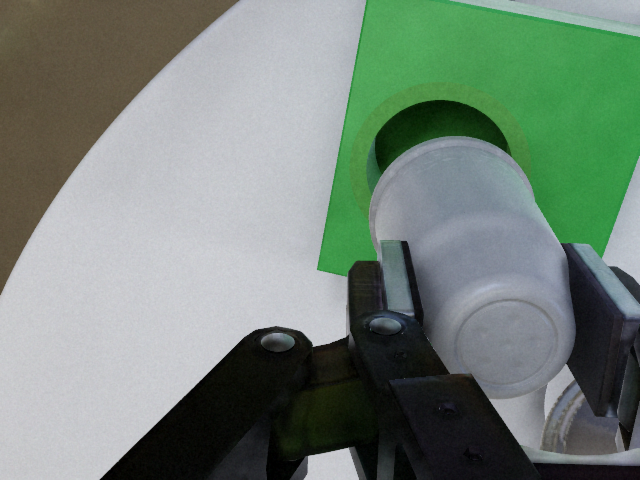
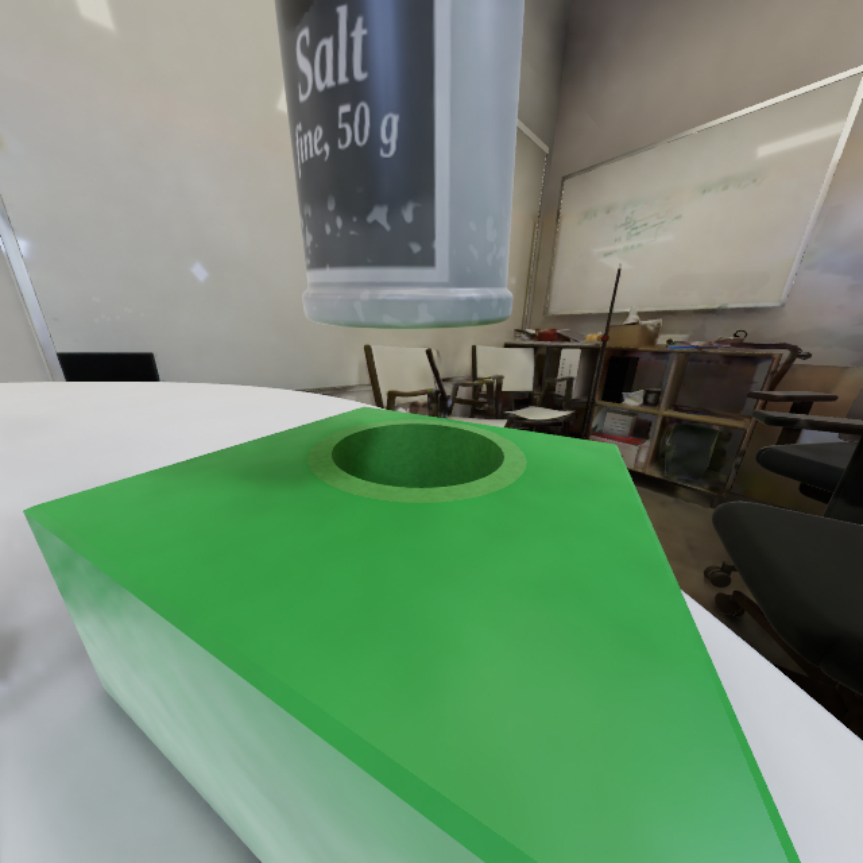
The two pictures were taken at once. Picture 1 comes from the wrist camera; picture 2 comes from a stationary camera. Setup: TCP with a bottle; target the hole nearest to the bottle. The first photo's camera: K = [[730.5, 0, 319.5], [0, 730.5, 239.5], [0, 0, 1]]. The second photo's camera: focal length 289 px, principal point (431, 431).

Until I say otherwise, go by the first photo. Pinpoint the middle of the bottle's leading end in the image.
(449, 214)
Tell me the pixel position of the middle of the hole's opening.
(438, 171)
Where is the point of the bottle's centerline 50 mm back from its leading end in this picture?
(484, 294)
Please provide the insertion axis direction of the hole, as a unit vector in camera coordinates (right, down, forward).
[0.17, -0.39, 0.91]
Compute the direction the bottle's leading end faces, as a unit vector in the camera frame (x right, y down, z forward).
[0.01, -0.38, 0.92]
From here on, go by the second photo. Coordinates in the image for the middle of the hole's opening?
(419, 447)
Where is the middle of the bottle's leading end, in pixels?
(410, 317)
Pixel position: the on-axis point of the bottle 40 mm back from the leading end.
(403, 71)
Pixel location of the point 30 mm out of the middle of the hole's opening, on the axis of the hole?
(421, 335)
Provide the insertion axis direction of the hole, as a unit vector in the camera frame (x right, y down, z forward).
[-0.03, 0.95, 0.30]
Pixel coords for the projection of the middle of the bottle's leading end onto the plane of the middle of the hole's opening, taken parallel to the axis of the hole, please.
(409, 451)
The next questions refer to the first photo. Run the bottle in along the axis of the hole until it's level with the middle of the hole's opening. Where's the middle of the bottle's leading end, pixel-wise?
(450, 177)
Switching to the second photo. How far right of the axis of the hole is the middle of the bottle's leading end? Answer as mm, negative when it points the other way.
-3
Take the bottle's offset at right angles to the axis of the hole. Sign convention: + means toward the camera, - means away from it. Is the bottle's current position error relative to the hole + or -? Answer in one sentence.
The error is +.
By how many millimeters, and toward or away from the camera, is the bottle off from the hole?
3 mm toward the camera.
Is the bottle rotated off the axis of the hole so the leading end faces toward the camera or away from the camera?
away
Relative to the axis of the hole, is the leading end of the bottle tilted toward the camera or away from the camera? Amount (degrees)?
away, 8°
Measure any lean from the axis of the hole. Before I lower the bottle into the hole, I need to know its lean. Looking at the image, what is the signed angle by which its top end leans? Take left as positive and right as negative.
2°
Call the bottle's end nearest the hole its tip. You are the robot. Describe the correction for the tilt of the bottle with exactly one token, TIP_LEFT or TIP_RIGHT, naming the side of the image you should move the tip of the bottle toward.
TIP_LEFT
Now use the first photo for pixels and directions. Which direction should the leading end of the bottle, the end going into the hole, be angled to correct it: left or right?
right
